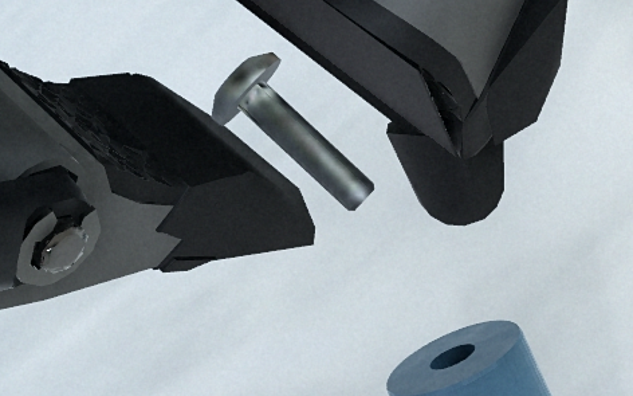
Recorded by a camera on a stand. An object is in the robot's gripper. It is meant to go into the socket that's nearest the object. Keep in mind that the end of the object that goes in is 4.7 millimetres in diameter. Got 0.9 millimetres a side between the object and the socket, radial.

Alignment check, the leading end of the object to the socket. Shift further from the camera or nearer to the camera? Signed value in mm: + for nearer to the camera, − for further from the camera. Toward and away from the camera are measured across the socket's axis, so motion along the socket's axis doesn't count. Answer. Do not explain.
0.7
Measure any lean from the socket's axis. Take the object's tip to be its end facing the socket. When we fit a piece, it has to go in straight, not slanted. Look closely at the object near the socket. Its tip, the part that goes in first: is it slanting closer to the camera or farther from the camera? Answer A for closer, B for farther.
A
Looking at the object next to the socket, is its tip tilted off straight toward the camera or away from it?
Its tip is tilted off toward the camera.
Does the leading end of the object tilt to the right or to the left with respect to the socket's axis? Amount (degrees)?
Right, 22°
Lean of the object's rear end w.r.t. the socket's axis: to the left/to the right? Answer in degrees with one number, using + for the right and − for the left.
-22
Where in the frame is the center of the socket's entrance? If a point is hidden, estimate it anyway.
(452, 356)
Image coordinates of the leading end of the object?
(364, 200)
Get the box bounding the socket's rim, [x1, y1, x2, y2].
[429, 344, 475, 369]
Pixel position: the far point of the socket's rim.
(448, 349)
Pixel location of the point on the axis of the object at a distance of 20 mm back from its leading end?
(249, 92)
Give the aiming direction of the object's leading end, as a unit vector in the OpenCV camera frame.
[0.73, 0.68, 0.02]
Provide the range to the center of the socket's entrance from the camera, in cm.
15.6 cm
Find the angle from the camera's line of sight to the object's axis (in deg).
89°
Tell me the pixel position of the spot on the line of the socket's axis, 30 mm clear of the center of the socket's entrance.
(355, 151)
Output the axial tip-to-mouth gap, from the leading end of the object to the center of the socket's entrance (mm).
23.8 mm
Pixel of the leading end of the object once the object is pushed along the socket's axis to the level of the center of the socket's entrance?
(440, 360)
